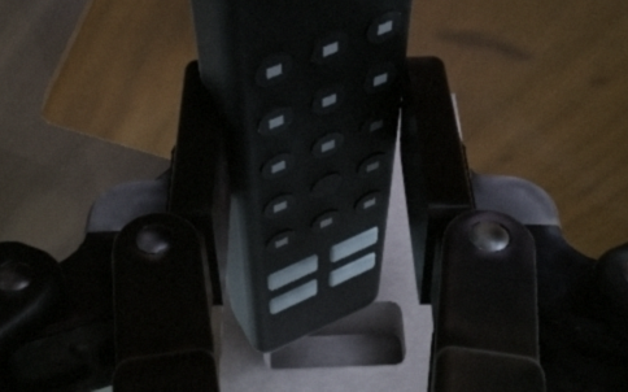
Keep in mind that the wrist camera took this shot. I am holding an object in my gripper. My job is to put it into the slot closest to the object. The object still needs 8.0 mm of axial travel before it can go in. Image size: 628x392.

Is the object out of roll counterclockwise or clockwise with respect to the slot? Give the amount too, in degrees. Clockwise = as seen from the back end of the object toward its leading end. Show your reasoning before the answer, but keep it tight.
Across its leading end, its midline runs from (249, 333) to (360, 280)
Matched to the slot, that would run from (242, 307) to (369, 305)
So it's rolled about 27° counterclockwise
Answer: counterclockwise, 27°
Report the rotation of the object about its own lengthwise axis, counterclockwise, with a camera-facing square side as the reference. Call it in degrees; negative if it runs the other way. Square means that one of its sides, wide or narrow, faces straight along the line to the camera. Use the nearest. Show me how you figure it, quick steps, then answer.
Across its leading end, its midline runs from (249, 333) to (360, 280)
Square to the camera, that would run from (242, 306) to (369, 307)
So it's rolled about 29° counterclockwise
Answer: +29
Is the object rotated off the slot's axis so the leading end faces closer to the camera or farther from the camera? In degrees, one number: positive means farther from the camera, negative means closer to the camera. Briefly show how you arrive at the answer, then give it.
If it were straight, the object would be seen about 29° from end-on
It's seen about 28° from end-on
Its back end leans 29 - 28 = 1° closer to the camera, so its leading end points farther from the camera
Answer: +1
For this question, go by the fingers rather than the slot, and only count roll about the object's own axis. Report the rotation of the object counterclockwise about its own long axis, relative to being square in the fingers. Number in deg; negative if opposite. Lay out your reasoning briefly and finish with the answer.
Across its leading end, its midline runs from (249, 333) to (360, 280)
Square in the fingers, that would run from (242, 306) to (369, 306)
So it's rolled about 28° counterclockwise
Answer: +28
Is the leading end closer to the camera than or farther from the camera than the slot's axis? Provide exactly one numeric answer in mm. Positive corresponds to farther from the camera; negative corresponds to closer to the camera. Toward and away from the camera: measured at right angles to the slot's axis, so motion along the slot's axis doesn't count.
+3.9
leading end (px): (305, 306)
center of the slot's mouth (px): (333, 334)
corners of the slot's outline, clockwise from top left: (263, 306), (401, 300), (407, 364), (263, 369)
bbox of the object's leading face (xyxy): [234, 256, 376, 360]
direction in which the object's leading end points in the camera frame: [0.04, 0.62, 0.78]
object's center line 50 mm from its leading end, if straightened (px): (288, 180)
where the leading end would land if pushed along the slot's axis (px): (307, 322)
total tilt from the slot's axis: 4°
